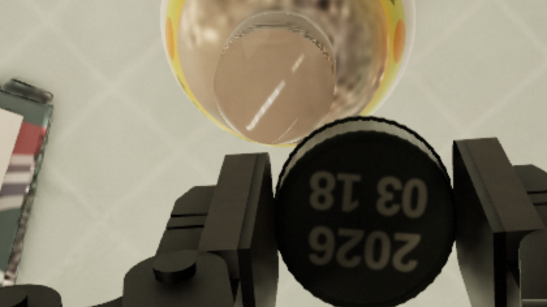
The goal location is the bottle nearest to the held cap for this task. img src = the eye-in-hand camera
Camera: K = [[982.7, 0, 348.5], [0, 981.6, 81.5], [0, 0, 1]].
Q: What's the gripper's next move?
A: Tilt the held cap's tail end 13° away from the camera, pivoting on its leading end. Shift the held cap 18.0 mm left and 8.1 mm toward the camera. Then slide it straight on.
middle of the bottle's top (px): (273, 88)
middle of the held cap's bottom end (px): (363, 203)
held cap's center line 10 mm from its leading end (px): (365, 214)
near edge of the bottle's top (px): (276, 28)
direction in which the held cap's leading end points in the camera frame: [-0.01, -0.05, 1.00]
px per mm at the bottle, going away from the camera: 4.7
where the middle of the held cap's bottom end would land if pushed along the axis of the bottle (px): (358, 130)
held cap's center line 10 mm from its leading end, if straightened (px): (365, 228)
